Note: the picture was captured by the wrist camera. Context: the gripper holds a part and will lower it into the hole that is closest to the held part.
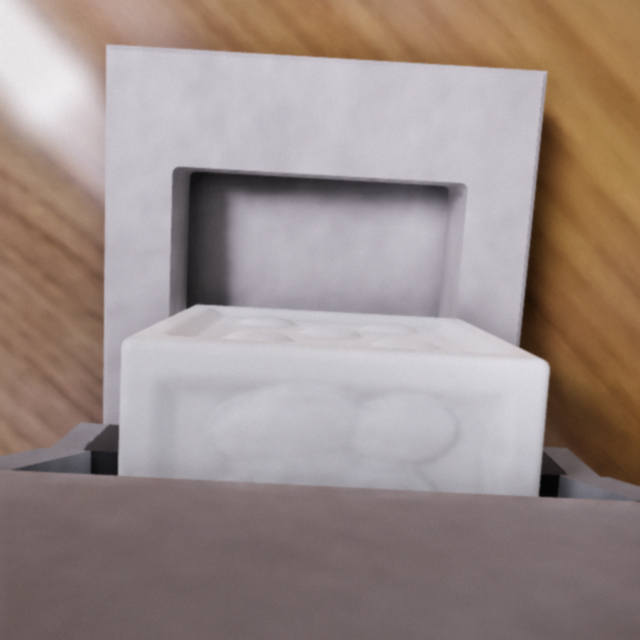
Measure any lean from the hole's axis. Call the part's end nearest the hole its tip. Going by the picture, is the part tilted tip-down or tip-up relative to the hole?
tip-down

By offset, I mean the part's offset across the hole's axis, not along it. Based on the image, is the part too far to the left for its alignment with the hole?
No

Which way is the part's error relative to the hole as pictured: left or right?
Right

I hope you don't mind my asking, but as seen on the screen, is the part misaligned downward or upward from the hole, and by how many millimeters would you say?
Downward, 24.6 mm

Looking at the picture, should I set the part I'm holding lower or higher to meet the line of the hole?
higher
